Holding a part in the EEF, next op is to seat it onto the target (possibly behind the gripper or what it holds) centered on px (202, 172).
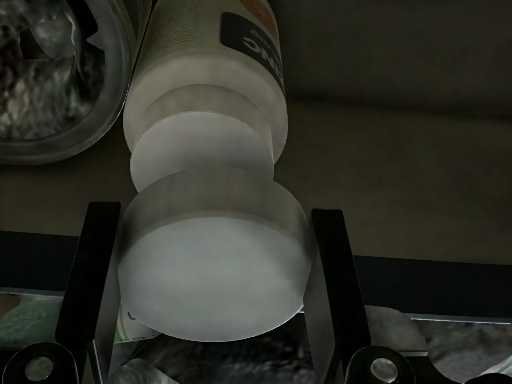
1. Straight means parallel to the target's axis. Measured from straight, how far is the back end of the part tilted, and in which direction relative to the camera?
2°, away from the camera
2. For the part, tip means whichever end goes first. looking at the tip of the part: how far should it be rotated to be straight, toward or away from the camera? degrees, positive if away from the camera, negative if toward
+2°
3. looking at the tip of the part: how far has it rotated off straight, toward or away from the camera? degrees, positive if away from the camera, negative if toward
-2°
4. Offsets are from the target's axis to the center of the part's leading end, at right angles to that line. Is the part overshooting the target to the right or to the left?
right
